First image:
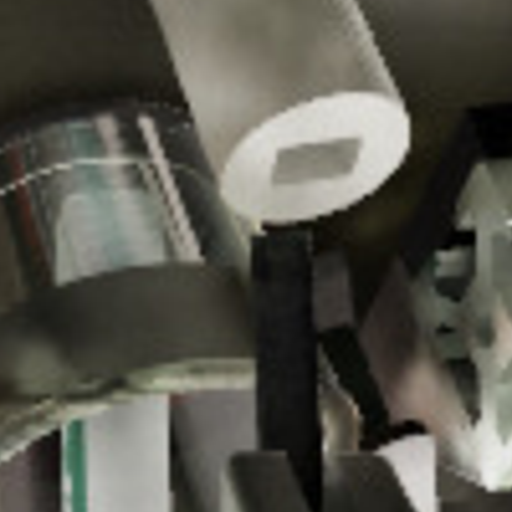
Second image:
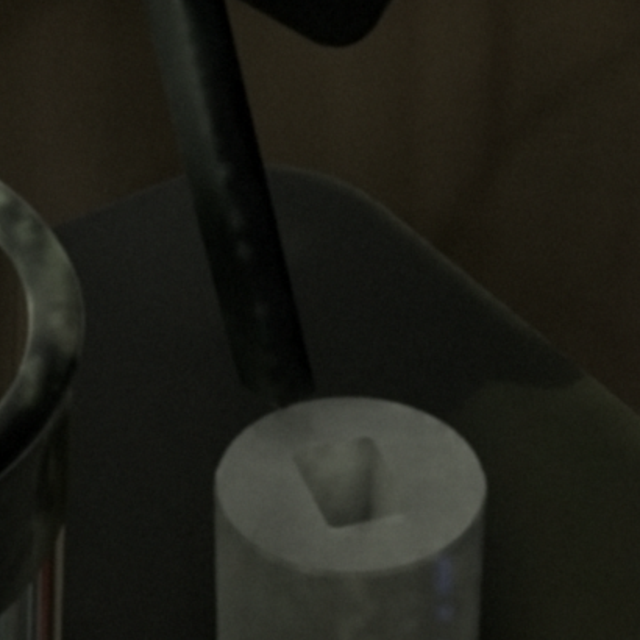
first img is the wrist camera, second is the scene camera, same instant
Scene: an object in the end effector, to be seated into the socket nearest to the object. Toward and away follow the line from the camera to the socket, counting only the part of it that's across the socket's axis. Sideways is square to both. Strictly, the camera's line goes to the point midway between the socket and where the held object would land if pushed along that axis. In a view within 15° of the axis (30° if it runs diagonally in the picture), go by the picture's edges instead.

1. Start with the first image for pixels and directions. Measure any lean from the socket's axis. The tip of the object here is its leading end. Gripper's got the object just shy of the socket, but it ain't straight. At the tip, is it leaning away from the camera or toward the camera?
Toward

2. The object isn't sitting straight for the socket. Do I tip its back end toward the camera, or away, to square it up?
Toward

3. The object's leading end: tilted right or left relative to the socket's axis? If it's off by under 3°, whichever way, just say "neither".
Right

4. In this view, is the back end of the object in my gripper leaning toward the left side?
Yes

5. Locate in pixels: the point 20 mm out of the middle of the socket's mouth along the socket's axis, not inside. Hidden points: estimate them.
[368, 291]

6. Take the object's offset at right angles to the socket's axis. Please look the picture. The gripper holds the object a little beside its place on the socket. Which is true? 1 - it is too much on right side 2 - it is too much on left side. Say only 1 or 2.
2

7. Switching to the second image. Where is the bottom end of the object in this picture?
[278, 390]

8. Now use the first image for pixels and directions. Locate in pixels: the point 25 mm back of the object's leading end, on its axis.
[289, 425]

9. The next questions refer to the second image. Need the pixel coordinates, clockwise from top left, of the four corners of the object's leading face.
[238, 386], [276, 368], [319, 394], [280, 413]

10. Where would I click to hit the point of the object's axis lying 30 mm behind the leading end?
[204, 88]

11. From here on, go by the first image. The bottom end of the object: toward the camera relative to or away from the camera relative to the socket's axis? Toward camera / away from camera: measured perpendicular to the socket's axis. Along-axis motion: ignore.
Away

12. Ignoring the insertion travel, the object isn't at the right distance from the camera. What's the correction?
Bring it closer to the camera.

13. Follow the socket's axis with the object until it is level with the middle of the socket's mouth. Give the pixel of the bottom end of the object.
[263, 193]

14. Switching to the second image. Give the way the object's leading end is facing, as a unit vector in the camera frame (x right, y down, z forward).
[0.17, 0.83, 0.54]

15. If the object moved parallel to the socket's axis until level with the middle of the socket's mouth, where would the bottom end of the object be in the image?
[278, 451]

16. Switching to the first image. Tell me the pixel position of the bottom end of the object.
[280, 238]

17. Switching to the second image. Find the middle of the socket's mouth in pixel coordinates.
[350, 481]

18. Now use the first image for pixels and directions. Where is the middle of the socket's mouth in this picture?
[315, 161]

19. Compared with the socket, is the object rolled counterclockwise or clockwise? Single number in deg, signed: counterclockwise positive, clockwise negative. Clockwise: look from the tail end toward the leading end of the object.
14.2

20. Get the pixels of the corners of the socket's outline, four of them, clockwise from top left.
[277, 147], [364, 134], [351, 175], [267, 188]

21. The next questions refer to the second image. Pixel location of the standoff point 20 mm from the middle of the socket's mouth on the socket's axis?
[353, 307]

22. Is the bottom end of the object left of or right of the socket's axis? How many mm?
Left, 6.6 mm

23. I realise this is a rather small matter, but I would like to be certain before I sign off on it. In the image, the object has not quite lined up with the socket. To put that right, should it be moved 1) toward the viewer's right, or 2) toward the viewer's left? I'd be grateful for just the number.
1
